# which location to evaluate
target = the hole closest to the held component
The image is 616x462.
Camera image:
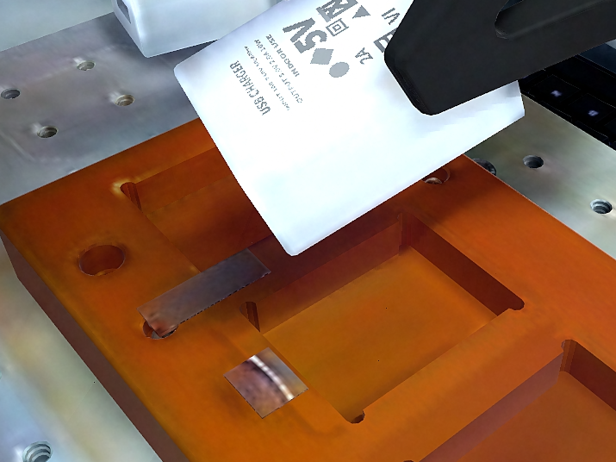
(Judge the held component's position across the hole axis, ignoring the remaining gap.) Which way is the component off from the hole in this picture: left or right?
left

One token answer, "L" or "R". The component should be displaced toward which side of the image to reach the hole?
R

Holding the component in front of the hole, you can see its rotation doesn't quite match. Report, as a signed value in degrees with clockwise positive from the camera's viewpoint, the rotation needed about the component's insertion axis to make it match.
-13.3 degrees

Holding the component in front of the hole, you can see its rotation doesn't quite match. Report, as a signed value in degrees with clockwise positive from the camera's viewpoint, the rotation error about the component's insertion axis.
+13.3 degrees

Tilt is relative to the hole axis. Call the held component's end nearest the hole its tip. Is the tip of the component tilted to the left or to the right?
The tip is tilted to the right.

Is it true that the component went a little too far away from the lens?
Yes

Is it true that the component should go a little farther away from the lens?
No

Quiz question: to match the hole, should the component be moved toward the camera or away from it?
Toward it

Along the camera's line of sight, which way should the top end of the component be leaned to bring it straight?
Away from the camera

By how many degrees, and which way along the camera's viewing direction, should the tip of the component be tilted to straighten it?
11.5° toward the camera
